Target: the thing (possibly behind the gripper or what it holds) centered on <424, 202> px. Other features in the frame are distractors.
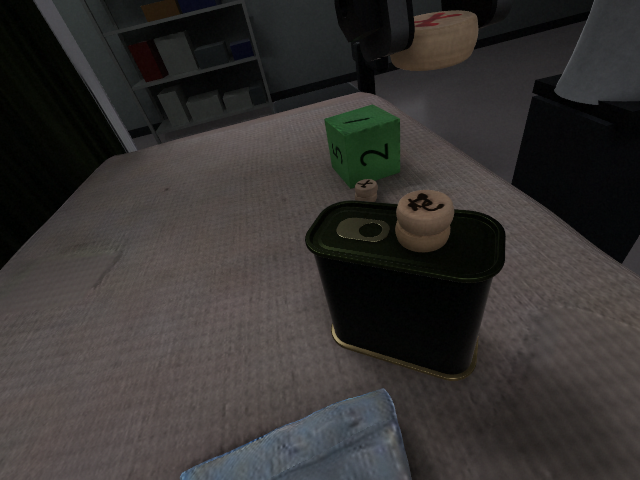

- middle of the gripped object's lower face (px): (430, 59)
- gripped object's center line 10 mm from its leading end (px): (433, 20)
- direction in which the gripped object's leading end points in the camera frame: [0.17, 0.71, 0.68]
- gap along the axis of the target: 58.1 mm
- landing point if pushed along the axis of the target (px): (424, 211)
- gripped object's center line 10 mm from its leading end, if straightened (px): (431, 20)

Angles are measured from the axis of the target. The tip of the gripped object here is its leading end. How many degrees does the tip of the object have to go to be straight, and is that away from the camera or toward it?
3.7°, toward the camera

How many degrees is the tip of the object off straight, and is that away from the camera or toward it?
3.7°, away from the camera

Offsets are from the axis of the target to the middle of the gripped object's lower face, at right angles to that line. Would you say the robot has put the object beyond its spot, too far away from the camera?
No

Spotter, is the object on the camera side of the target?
Yes

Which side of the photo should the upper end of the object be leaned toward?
The left.

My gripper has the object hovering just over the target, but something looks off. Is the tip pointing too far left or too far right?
Too far left.
